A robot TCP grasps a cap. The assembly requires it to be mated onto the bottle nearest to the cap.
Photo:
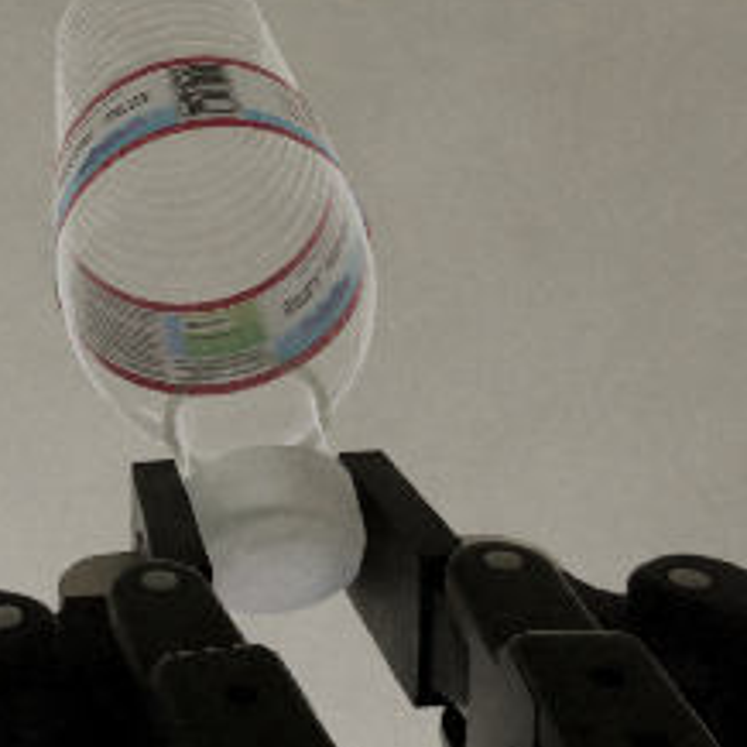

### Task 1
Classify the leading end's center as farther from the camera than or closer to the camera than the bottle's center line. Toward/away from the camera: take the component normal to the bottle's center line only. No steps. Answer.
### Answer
Farther

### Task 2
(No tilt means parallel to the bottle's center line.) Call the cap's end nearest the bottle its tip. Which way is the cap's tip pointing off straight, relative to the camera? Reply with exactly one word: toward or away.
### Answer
toward

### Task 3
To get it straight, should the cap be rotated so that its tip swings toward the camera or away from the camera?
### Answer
Away from the camera

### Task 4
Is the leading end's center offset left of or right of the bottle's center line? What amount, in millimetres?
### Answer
Left, 1 mm

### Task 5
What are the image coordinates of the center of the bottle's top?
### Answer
(256, 462)

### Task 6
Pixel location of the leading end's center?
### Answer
(260, 504)

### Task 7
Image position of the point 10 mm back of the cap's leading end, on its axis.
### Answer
(273, 558)

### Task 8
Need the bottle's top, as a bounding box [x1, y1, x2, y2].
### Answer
[186, 407, 328, 512]

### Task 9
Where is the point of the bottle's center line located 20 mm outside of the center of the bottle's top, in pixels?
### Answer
(279, 557)

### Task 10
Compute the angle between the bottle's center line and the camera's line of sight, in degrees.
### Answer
44 degrees

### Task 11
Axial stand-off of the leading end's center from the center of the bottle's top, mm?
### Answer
7 mm

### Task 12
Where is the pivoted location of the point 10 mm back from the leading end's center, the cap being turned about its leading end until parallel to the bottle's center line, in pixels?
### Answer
(272, 553)

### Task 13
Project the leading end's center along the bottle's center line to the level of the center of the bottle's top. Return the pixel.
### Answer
(253, 472)

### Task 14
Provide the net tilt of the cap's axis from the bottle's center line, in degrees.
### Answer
7 degrees
